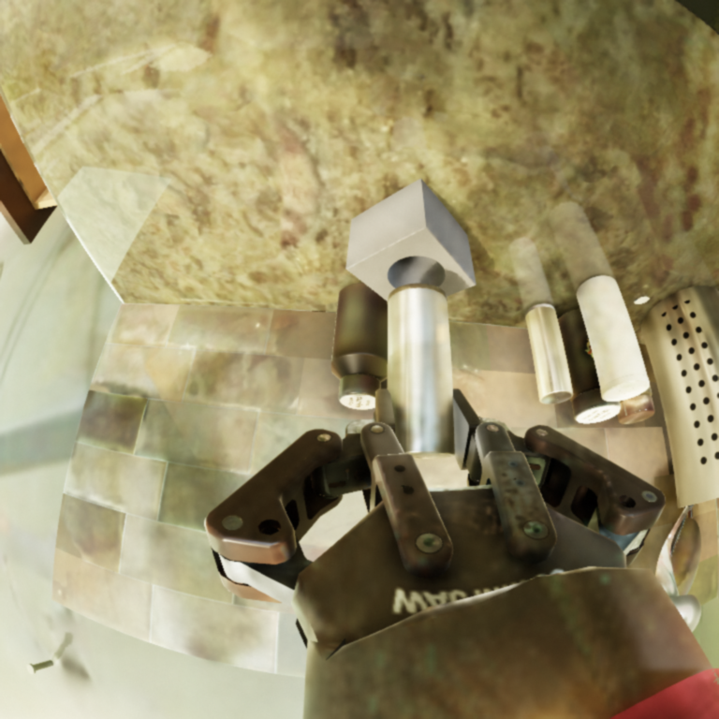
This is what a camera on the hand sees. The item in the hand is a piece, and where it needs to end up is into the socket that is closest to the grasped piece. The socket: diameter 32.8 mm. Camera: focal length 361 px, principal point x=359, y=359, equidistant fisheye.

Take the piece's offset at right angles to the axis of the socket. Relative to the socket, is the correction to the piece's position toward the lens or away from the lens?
Away from the lens

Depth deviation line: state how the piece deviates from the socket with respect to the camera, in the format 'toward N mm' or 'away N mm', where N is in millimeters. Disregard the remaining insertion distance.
toward 5 mm

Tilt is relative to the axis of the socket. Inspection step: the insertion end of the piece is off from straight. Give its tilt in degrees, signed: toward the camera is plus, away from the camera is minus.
7°
